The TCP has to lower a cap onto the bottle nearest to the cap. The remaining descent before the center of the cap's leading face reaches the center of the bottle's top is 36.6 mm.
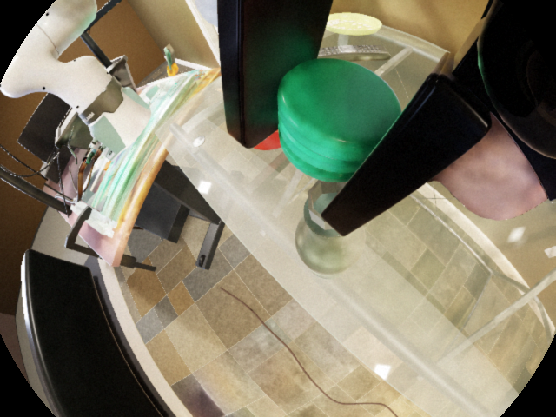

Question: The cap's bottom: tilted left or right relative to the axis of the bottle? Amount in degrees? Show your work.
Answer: Bottom at (330, 136)
10 mm back along its center line: (338, 110)
If it were straight, that would be at (328, 105)
The difference has a component of 9.9 px right
At about 4.72 px/mm, that's 9.9 / 4.72 = 2.1 mm
Its top leans asin(2.1 / 10) = 12° that way, so its bottom points left
Answer: Left, 12 degrees
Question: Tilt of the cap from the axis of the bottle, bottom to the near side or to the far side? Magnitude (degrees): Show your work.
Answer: Bottom at (330, 136)
10 mm back along its center line: (338, 110)
If it were straight, that would be at (328, 105)
The difference has a component of 3.3 px to the near side
At about 3.04 px/mm, that's 3.3 / 3.04 = 1.1 mm
Its top leans asin(1.1 / 10) = 6° that way, so its bottom points to the far side
Answer: Far side, 6 degrees
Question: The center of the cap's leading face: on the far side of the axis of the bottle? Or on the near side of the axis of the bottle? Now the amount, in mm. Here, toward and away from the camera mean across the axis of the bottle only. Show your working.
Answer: Bottom at (330, 136), bottle at (331, 197)
Gap along the axis ≈ 36.6 mm
Pushed straight on, it lands at (331, 197)
Its miss has a component of 0.2 px to the far side
Scale that way ≈ 2.28 px/mm
Offset = 0.2 / 2.28 = 0.1 mm
Answer: Far side, 0.1 mm
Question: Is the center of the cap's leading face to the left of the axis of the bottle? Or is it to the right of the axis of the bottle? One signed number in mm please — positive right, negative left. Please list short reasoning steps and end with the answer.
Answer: Bottom at (330, 136), bottle at (331, 197)
Gap along the axis ≈ 36.6 mm
Pushed straight on, it lands at (331, 197)
Its miss has a component of 0.7 px left
Scale that way ≈ 2.49 px/mm
Offset = 0.7 / 2.49 = 0.3 mm
Answer: -0.3
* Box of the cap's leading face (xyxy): [279, 99, 377, 183]
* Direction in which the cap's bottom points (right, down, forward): [0.03, 0.25, 0.97]
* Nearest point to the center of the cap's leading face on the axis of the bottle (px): (331, 136)
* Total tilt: 14 degrees
